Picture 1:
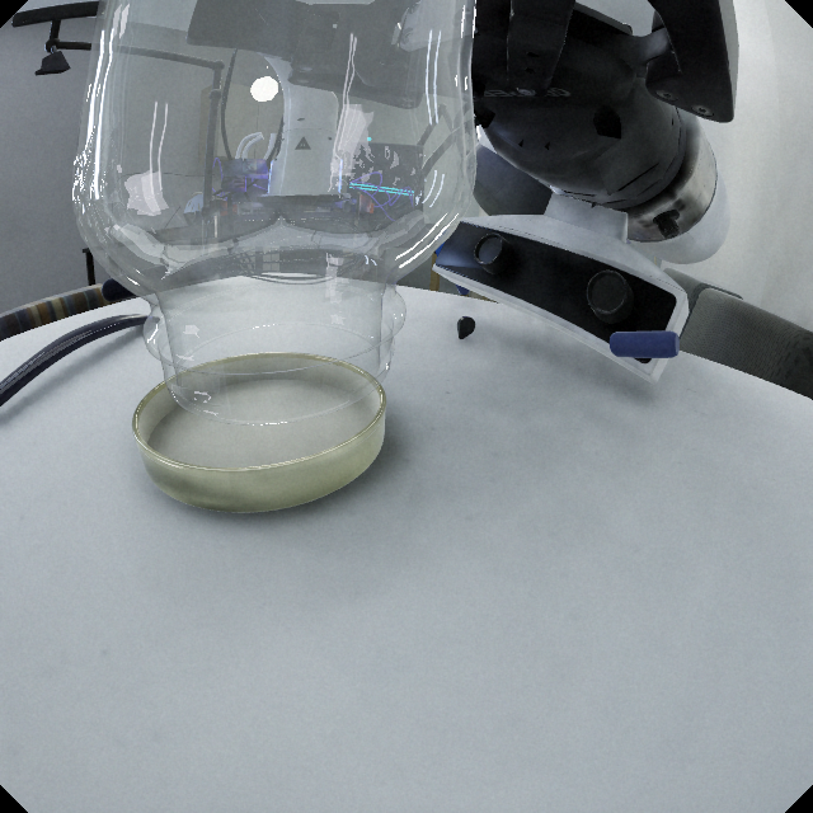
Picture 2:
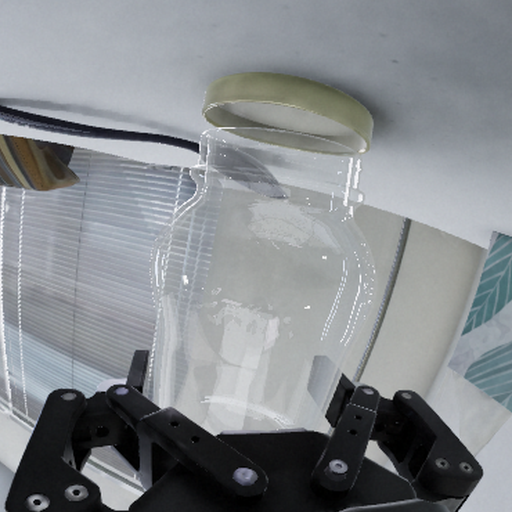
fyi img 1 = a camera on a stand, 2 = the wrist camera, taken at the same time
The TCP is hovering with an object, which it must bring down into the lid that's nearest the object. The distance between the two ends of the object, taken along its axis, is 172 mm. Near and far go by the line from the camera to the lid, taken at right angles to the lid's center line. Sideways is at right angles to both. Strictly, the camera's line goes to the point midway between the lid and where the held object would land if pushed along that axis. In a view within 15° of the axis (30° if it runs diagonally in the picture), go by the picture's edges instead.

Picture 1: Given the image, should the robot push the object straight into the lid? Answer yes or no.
No. Tilt the object's tail end 6 degrees away from the camera, pivoting on its leading end. Move the object 6.0 mm left and 4.6 mm towards the camera. Then slide it straight in.
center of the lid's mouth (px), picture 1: (257, 394)
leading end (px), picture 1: (277, 361)
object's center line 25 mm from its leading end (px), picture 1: (271, 266)
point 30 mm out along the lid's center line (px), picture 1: (249, 274)
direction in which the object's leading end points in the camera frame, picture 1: [-0.08, 0.84, 0.53]
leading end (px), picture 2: (282, 143)
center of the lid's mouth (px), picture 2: (285, 131)
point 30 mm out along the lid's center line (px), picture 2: (272, 205)
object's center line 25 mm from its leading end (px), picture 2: (274, 209)
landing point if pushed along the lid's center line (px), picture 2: (284, 126)
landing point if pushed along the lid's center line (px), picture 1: (279, 384)

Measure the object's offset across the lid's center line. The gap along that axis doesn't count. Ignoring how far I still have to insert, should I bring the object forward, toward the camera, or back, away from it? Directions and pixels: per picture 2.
I should bring it back.

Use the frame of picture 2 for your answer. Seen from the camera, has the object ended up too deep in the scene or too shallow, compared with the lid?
Too shallow

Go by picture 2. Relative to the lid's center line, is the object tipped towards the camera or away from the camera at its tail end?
away

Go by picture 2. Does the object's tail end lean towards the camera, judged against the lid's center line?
no
